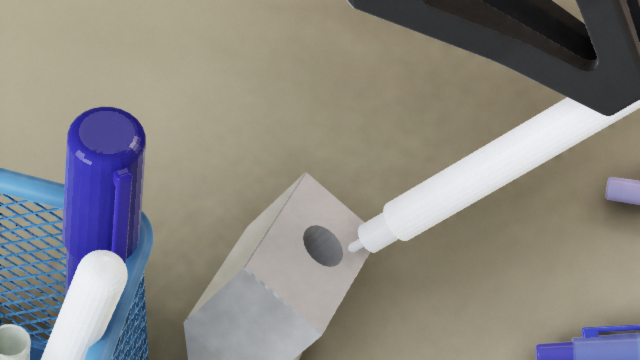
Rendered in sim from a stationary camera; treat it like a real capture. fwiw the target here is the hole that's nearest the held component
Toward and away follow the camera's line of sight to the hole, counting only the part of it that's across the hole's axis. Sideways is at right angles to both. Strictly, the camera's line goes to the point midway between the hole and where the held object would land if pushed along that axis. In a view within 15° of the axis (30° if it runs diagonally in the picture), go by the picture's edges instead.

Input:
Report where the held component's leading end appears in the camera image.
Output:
[349, 249]
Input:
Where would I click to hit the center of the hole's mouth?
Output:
[323, 246]
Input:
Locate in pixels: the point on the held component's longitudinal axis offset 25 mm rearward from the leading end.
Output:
[416, 210]
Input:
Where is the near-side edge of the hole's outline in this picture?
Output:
[310, 256]
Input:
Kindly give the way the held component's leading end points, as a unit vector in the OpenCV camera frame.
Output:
[-0.74, 0.45, 0.51]
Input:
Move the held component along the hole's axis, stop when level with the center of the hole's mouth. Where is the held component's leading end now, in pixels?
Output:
[345, 253]
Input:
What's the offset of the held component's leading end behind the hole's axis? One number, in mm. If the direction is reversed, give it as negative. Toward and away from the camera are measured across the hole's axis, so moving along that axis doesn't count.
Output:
4.9
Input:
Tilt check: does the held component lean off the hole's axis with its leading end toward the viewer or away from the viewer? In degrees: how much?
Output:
10° toward
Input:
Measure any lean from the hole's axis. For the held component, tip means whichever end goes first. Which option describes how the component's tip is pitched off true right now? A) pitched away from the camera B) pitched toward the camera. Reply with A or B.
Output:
B
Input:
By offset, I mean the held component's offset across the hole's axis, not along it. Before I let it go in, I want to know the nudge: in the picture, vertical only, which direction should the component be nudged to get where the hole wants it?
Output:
Up
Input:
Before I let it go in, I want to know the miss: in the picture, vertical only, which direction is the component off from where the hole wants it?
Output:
Down
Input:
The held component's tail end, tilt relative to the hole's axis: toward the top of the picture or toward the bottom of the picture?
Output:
down
